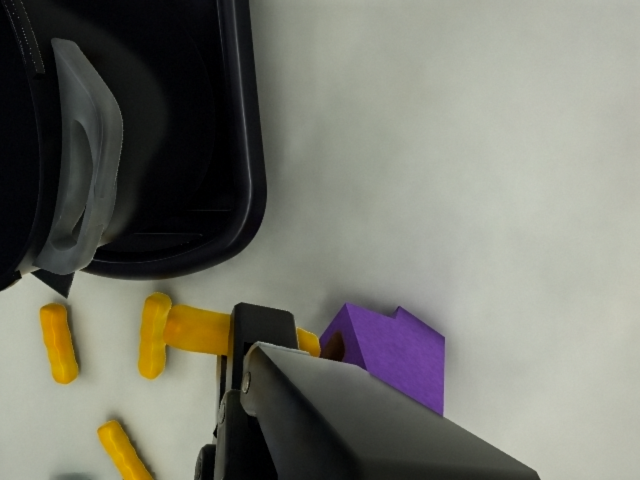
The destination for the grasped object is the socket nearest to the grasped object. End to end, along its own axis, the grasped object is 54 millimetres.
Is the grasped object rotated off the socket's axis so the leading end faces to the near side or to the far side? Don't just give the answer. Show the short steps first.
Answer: If it were straight, the grasped object would be seen about 63° from end-on
It's seen about 68° from end-on
Its tail end leans 68 - 63 = 5° to the far side, so its leading end points to the near side
Final answer: near side
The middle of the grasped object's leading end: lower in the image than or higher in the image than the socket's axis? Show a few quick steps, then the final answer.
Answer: Leading end at [316, 352], socket at [333, 353]
Gap along the axis ≈ 10.3 mm
Pushed straight in, it lands at [339, 359]
Its miss has a component of 4.3 px toward the bottom of the picture
Scale that way ≈ 2.7 px/mm
Offset = 4.3 / 2.7 = 1.6 mm
Final answer: lower
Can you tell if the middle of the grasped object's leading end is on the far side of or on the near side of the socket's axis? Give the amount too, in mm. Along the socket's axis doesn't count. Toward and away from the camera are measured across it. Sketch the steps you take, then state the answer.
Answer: Leading end at [316, 352], socket at [333, 353]
Gap along the axis ≈ 10.3 mm
Pushed straight in, it lands at [339, 359]
Its miss has a component of 8.2 px to the near side
Scale that way ≈ 1.31 px/mm
Offset = 8.2 / 1.31 = 6.3 mm
Final answer: near side, 6.3 mm
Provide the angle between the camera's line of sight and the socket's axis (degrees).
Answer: 61 degrees
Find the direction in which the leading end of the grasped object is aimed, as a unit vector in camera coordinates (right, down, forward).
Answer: [0.91, 0.27, 0.33]
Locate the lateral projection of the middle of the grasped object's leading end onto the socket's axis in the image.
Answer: [310, 346]
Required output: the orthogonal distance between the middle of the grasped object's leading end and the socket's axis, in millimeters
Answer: 6.4 mm
